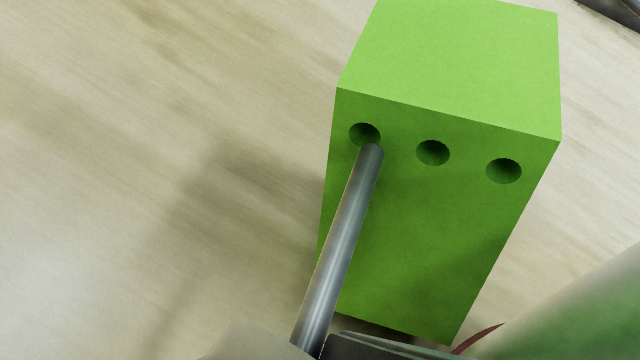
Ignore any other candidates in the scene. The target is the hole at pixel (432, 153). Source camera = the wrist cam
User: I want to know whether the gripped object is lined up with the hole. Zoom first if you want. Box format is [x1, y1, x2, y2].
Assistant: [280, 90, 510, 320]
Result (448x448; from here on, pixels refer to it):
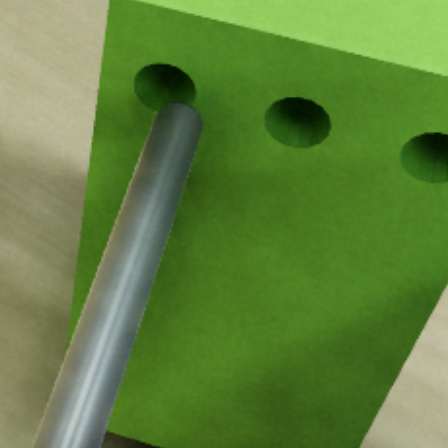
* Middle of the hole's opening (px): [297, 123]
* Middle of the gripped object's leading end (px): [181, 114]
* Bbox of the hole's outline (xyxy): [263, 96, 331, 148]
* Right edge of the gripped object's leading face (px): [206, 121]
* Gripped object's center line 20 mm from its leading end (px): [117, 298]
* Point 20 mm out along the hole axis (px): [256, 303]
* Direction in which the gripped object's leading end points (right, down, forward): [0.30, -0.71, 0.64]
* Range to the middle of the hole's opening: 8.9 cm
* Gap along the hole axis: 1.1 mm
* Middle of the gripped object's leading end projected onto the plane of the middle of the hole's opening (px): [184, 106]
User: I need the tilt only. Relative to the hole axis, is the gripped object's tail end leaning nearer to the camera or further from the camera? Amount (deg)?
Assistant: Further, 3.5°
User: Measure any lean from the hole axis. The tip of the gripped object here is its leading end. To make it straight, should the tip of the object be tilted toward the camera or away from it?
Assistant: The tip should be tilted 3.5° away from the camera.
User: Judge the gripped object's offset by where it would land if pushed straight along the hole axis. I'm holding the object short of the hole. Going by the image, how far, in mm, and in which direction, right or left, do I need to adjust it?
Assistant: 9.5 mm, right
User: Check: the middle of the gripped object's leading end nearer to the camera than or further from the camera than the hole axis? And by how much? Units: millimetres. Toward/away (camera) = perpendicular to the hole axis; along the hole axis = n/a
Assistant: Further, 1.5 mm
